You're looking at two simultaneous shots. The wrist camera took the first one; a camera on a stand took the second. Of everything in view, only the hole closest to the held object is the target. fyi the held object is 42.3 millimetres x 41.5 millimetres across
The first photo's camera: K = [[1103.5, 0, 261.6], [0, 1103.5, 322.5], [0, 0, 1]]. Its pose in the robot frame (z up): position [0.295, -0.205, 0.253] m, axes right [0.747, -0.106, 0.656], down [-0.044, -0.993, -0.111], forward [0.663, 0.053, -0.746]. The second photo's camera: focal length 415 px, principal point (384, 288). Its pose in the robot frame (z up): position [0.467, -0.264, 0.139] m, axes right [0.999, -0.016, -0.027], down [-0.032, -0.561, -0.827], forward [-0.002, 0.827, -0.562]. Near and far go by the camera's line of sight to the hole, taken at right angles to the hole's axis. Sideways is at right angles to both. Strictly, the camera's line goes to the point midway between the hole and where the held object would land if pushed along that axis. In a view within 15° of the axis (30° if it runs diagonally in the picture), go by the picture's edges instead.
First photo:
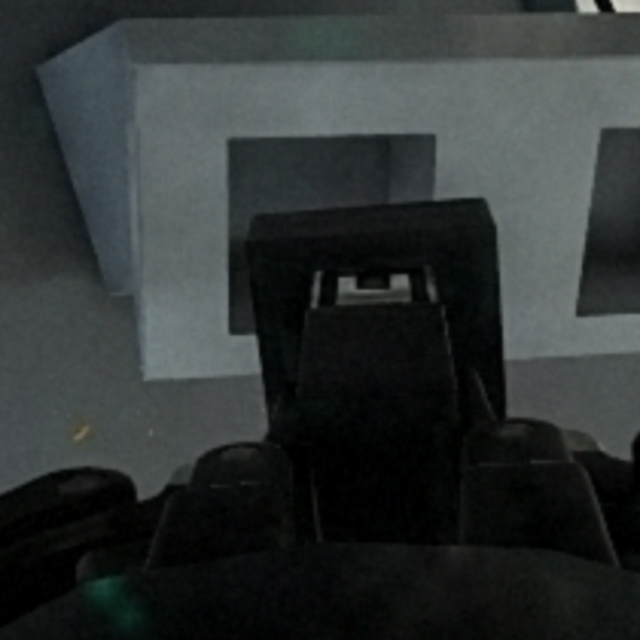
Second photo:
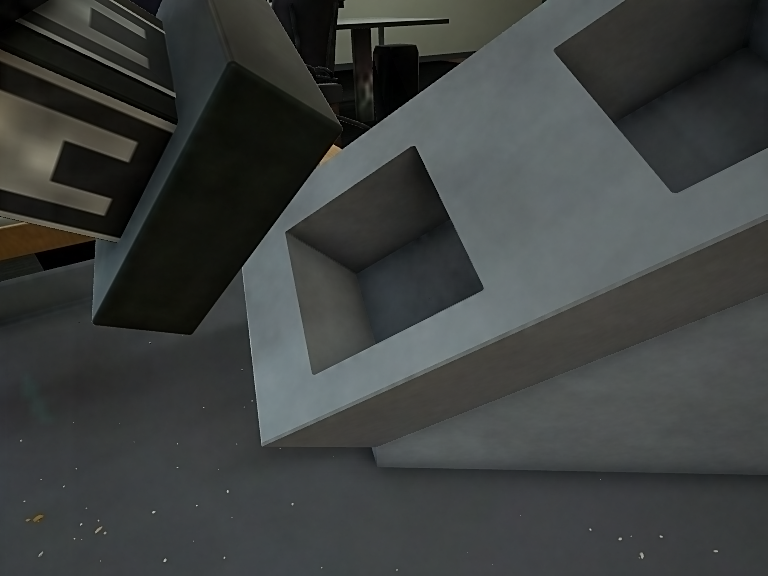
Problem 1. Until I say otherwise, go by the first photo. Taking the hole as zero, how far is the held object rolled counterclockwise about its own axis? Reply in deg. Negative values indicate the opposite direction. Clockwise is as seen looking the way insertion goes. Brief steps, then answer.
Across its leading end, its midline runs from (264, 319) to (497, 304)
Matched to the hole, that would run from (263, 306) to (496, 318)
So it's rolled about 7° counterclockwise
So: 7
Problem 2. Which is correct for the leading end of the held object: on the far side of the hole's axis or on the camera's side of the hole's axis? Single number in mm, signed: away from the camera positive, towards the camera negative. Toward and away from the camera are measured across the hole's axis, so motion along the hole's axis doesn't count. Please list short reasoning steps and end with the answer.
The first photo: leading end at (379, 312), hole at (332, 236)
The second photo: leading end at (234, 162), hole at (366, 255)
Let g be the gap along the axis, d the offset away from the first photo's camera, and s the offset to the right in the first photo
s ≈ 0.4 mm
In the first photo it looks 16.1 mm out along the axis: 0.41 g + 0.91 d = 16.1
In the second photo it looks 26.5 mm out along the axis: 0.66 g - 0.75 d - 0.01 s = 26.5
Solving: g = 39.9 mm, d = -0.3 mm
So: -0.3
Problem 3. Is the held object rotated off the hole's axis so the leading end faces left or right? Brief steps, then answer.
Leading end at (379, 312)
50 mm back along its center line: (380, 461)
If it were straight, that would be at (466, 458)
The difference has a component of 75.3 px left
At about 7.14 px/mm, that's 75.3 / 7.14 = 10.5 mm
Its tail end leans asin(10.5 / 50) = 12° that way, so its leading end points right
So: Right
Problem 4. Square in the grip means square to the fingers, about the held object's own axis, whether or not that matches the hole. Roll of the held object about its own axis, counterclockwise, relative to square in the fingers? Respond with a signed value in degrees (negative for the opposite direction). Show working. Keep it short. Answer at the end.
Across its leading end, its midline runs from (264, 319) to (497, 304)
Square in the fingers, that would run from (264, 322) to (497, 301)
So it's rolled about 1° clockwise
So: -1
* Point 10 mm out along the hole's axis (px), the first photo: (342, 253)
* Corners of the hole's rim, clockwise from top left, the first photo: (227, 138), (441, 132), (425, 325), (227, 335)
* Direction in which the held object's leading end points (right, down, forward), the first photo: [0.09, -0.43, 0.90]
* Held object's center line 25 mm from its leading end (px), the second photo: (43, 83)
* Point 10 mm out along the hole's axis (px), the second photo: (341, 238)
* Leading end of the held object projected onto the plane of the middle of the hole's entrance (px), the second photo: (366, 253)
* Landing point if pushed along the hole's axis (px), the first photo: (333, 235)
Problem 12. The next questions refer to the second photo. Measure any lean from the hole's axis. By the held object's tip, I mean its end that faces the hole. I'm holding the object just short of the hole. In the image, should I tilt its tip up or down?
Down
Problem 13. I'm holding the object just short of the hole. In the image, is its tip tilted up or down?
Up
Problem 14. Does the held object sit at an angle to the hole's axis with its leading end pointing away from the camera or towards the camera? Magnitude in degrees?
Towards, 7°
